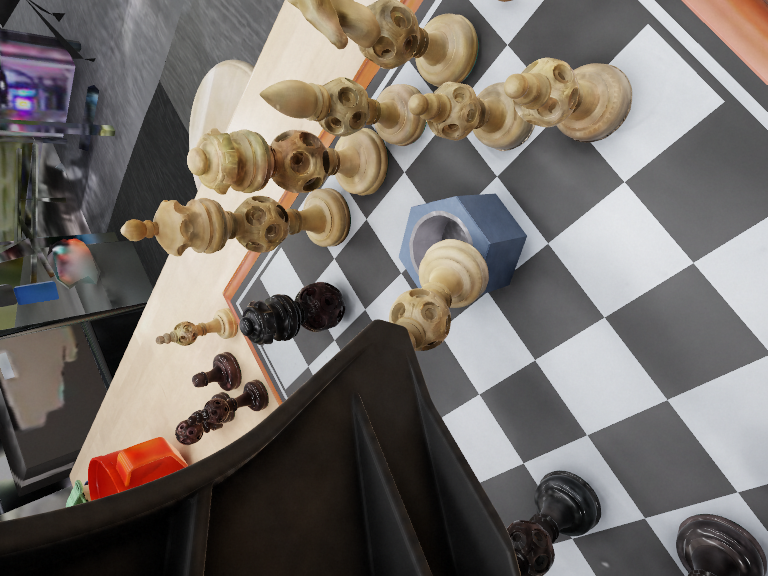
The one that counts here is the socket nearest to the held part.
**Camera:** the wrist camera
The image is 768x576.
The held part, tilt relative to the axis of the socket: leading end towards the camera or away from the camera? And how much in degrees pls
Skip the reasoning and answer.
11 degrees away
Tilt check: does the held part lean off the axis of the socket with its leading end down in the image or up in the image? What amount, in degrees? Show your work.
Leading end at (455, 271)
50 mm back along its center line: (409, 329)
If it were straight, that would be at (373, 292)
The difference has a component of 43.4 px down in the image
At about 2.95 px/mm, that's 43.4 / 2.95 = 14.7 mm
Its rear end leans asin(14.7 / 50) = 17° that way, so its leading end points up in the image
Answer: 17 degrees up
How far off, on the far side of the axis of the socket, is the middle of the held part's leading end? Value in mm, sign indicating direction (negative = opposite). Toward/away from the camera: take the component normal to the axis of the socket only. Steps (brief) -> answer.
Leading end at (455, 271), socket at (440, 251)
Gap along the axis ≈ 6.7 mm
Pushed straight in, it lands at (464, 268)
Its miss has a component of 19.9 px towards the camera
Scale that way ≈ 1.9 px/mm
Offset = 19.9 / 1.9 = 10.5 mm
Answer: -10.5
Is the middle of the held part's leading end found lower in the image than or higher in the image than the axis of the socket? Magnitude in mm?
9.8 mm lower
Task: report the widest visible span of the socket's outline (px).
71
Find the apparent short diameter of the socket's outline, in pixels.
56
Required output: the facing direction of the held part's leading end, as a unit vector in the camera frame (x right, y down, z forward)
[0.43, -0.42, 0.80]
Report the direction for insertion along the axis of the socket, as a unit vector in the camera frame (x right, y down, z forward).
[0.67, -0.17, 0.72]
